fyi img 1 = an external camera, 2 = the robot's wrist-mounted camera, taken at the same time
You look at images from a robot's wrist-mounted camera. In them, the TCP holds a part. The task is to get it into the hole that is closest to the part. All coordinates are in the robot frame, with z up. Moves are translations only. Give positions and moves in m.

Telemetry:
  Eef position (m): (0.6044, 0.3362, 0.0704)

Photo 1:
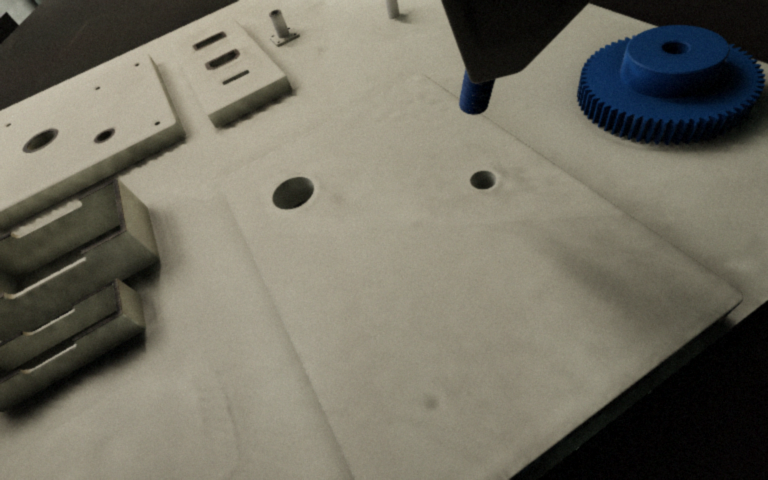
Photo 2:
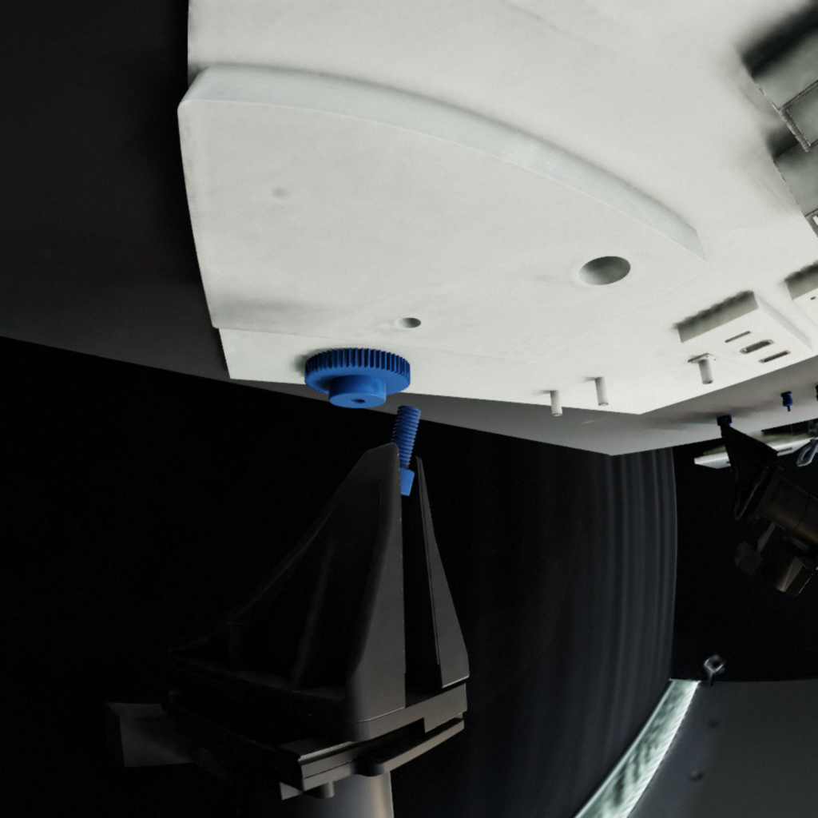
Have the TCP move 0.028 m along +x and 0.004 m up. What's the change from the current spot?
(0.0280, 0.0000, 0.0040)
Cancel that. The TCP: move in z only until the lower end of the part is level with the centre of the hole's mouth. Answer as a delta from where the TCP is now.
(0.0000, 0.0000, -0.0346)
